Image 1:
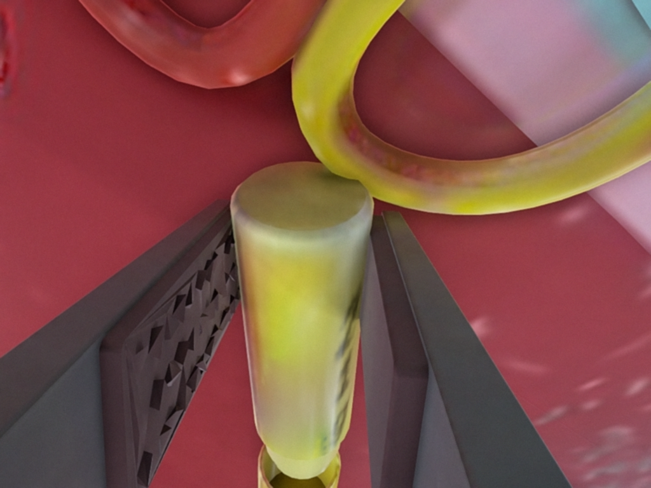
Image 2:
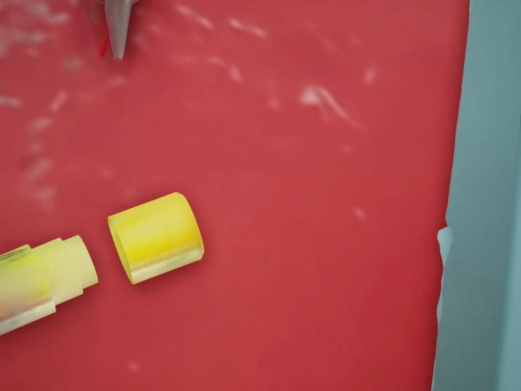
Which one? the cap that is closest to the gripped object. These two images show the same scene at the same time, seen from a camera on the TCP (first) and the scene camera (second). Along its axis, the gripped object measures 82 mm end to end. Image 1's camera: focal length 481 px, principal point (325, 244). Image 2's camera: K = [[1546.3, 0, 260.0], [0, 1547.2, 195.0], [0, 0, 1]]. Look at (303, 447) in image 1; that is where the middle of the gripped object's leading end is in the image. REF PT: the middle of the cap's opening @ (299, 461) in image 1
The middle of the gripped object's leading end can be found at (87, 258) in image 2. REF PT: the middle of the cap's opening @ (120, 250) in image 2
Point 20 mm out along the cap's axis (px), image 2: (64, 271)
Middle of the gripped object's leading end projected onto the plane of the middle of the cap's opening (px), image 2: (119, 246)
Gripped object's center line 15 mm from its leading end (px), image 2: (45, 276)
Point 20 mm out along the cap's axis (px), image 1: (303, 422)
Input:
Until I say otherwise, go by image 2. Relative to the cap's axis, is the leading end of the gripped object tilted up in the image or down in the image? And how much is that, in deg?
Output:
2 degrees up
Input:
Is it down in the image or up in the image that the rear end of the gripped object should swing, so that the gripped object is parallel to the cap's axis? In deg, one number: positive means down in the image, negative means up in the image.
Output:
-2
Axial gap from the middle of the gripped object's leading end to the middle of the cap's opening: 11.3 mm
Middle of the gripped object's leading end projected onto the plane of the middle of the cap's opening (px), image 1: (301, 468)
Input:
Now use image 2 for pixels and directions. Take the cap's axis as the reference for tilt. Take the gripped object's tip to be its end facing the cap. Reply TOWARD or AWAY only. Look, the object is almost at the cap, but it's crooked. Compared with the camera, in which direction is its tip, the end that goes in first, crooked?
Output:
AWAY
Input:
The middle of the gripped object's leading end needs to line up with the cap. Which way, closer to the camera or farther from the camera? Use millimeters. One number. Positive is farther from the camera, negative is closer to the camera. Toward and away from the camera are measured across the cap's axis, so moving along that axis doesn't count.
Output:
1.8
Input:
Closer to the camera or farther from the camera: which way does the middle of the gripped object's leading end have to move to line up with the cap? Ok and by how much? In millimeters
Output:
1.8 mm farther
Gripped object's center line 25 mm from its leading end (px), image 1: (302, 394)
